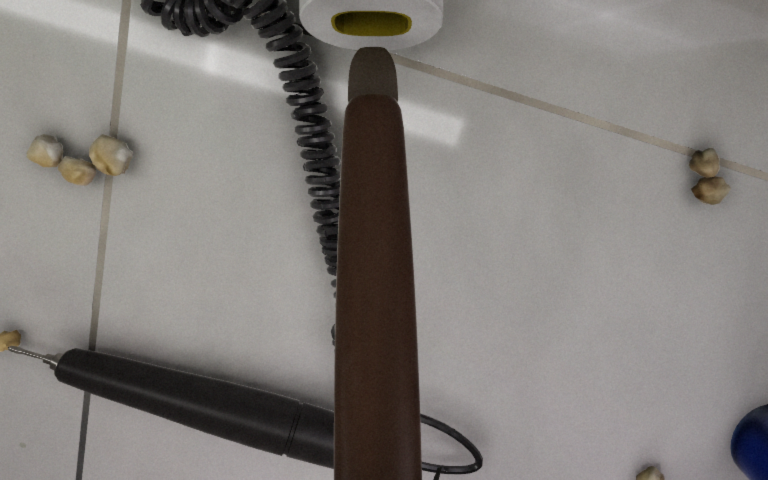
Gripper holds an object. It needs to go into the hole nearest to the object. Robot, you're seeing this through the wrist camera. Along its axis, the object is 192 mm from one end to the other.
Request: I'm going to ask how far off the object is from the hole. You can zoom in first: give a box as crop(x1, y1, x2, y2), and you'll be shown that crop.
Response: crop(240, 0, 520, 280)
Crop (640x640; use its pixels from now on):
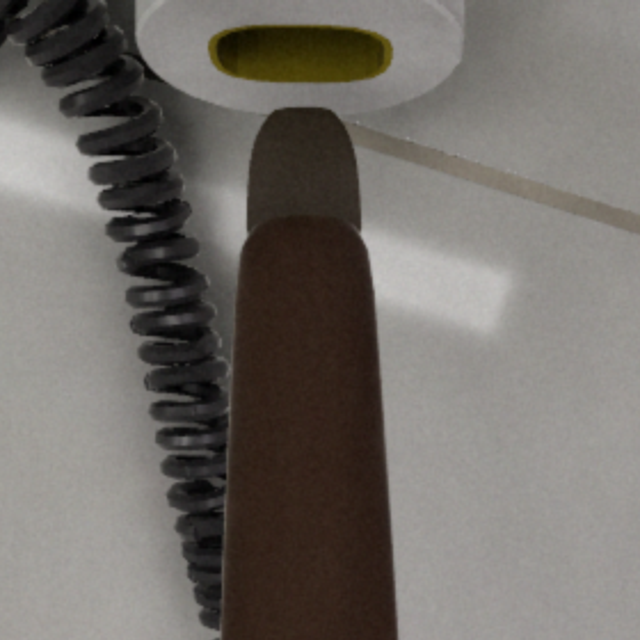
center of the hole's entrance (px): (300, 55)
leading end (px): (302, 110)
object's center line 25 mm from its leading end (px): (304, 250)
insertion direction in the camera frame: [0.01, -1.00, -0.03]
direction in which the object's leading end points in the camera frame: [-0.02, -0.90, 0.43]
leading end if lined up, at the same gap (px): (300, 98)
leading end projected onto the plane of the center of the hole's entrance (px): (302, 68)

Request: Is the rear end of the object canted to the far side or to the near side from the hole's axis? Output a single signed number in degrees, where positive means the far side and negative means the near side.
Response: -27

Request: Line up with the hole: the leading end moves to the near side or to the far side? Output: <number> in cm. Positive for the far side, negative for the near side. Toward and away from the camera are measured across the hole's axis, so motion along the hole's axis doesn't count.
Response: -0.41

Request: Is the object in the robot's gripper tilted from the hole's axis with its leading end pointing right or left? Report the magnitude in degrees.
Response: 1° left
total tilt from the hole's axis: 27°
